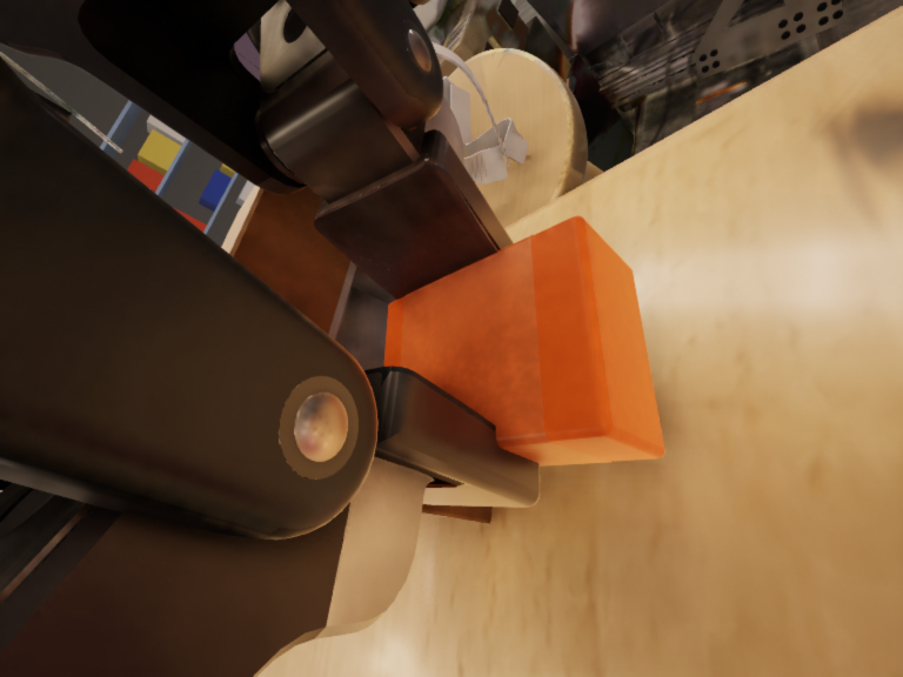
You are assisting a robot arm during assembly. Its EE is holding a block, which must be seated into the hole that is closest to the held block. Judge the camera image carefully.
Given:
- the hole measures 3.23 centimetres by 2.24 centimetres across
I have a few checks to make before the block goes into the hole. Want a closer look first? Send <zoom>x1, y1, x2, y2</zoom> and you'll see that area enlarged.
<zoom>220, 170, 680, 630</zoom>
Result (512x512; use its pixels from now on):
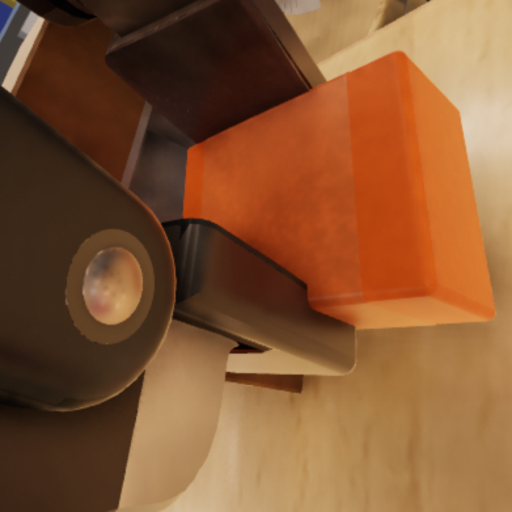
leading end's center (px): (223, 240)
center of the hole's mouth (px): (189, 191)
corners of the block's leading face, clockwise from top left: (185, 143), (262, 178), (260, 333), (169, 325)
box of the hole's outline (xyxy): [107, 89, 248, 295]
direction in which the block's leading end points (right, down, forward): [-0.74, 0.24, 0.63]
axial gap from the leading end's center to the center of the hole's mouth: 7.1 mm
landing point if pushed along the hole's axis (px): (198, 245)

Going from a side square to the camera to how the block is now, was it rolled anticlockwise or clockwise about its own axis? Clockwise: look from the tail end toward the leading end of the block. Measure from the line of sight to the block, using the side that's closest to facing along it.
clockwise

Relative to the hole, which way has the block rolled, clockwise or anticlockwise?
anticlockwise

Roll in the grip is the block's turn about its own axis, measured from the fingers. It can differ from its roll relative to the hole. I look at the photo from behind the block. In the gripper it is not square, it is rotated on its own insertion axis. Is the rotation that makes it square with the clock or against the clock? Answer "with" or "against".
with

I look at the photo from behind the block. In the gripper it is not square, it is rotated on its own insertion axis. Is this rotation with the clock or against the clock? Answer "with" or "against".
against

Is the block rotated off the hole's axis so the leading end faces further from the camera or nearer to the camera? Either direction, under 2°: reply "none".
nearer

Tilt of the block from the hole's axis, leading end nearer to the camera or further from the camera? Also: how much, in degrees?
nearer, 6°
